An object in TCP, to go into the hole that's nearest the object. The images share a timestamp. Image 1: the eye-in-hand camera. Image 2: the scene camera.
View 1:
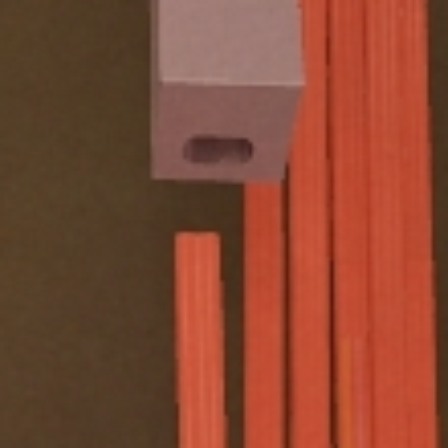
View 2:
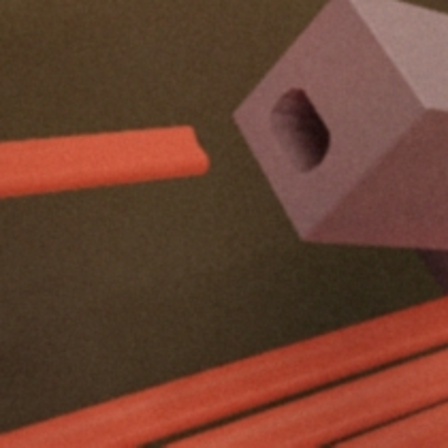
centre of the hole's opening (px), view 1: [218, 150]
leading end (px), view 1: [197, 236]
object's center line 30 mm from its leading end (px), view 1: [202, 433]
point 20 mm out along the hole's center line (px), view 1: [221, 265]
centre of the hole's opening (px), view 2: [299, 130]
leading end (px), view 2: [195, 149]
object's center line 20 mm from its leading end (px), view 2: [46, 164]
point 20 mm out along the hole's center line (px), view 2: [179, 111]
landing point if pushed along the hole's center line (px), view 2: [251, 156]
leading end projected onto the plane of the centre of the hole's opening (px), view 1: [195, 182]
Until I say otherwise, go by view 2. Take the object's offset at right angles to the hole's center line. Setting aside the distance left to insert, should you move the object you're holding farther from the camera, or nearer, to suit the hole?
Nearer
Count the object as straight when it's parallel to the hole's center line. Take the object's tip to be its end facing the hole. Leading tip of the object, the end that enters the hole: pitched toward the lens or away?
Toward the lens
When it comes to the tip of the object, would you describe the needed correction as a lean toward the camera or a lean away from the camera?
Away
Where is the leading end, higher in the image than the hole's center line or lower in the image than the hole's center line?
lower
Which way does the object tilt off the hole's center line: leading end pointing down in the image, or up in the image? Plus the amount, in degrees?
up, 10.7 deg
